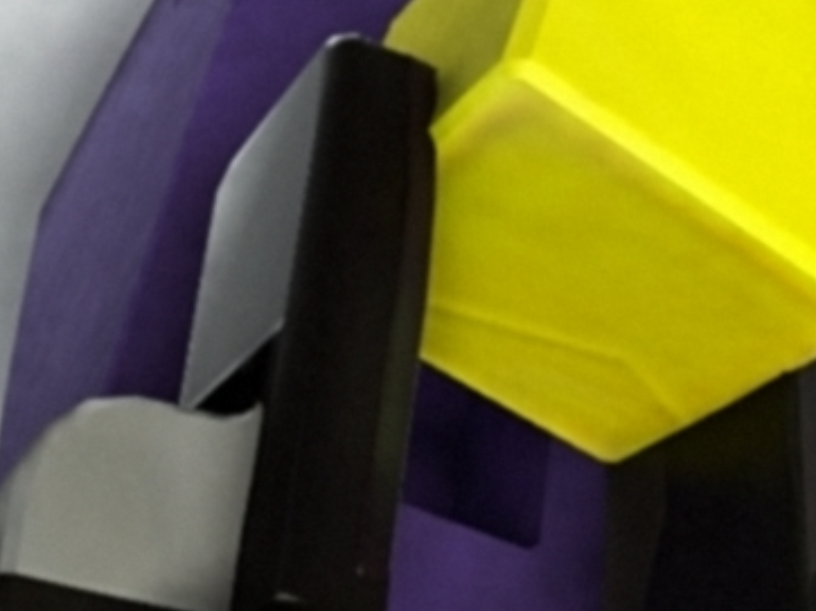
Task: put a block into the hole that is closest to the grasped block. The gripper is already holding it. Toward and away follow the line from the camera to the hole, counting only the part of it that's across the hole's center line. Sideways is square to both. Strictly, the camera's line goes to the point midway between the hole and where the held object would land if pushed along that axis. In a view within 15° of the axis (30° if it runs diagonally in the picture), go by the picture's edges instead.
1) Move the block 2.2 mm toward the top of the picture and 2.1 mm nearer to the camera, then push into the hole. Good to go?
Not yet. That move goes the wrong way. Turn the block 7.3 degrees anticlockwise, as seen from its rear end. Move the block 2.2 mm toward the bottom of the picture and 2.1 mm nearer to the camera. Then push it straight in.
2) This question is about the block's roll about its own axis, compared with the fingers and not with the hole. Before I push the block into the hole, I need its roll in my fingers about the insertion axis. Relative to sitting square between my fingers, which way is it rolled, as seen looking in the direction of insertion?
Clockwise
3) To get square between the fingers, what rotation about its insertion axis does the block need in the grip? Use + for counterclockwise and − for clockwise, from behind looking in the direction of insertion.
11.6°
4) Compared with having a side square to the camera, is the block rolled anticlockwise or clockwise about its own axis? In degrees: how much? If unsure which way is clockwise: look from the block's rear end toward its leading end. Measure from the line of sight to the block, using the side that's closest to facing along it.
27.1 degrees anticlockwise
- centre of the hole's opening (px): (406, 340)
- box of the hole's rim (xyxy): [201, 129, 569, 553]
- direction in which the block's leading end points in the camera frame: [-0.60, 0.45, 0.66]
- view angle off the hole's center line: 38.6 degrees
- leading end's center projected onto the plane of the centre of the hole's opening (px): (405, 308)
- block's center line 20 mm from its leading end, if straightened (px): (653, 120)
